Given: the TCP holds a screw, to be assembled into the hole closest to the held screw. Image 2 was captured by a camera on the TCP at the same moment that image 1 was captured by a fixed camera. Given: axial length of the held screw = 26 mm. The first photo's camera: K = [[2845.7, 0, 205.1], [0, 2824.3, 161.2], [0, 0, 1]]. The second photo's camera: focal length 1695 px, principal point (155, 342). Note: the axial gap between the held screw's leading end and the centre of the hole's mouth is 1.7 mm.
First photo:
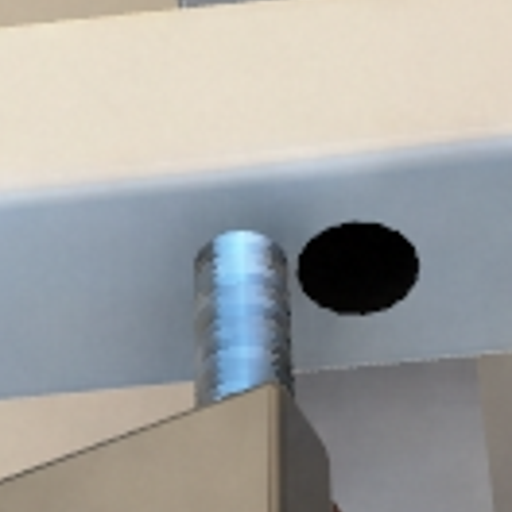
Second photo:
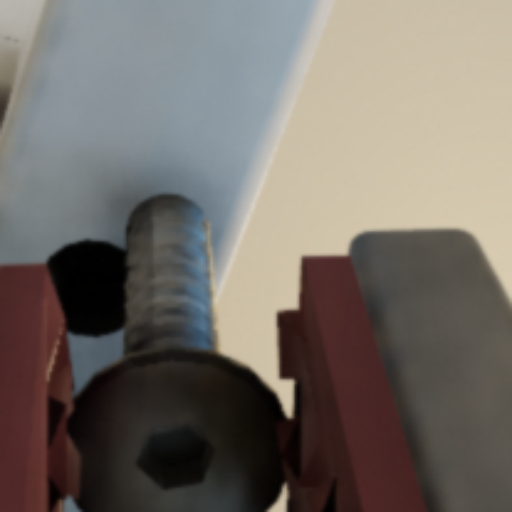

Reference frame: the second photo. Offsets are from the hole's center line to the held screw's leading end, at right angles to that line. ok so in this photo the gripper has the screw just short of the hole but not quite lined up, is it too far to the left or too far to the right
too far to the right
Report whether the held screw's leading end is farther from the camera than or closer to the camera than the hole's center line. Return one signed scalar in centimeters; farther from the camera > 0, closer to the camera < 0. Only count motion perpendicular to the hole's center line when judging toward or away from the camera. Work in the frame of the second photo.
-0.47
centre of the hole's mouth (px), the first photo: (358, 268)
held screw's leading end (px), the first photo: (241, 260)
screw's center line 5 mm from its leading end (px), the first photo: (242, 324)
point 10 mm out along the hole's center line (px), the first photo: (369, 398)
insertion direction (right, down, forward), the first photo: [-0.01, -0.61, 0.79]
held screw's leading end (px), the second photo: (167, 228)
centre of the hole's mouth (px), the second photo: (91, 289)
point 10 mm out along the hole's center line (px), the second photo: (88, 367)
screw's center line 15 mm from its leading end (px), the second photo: (171, 346)
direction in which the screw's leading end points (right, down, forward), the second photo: [-0.01, -0.45, 0.89]
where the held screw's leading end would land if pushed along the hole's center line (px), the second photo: (166, 217)
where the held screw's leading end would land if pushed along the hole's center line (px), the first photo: (240, 239)
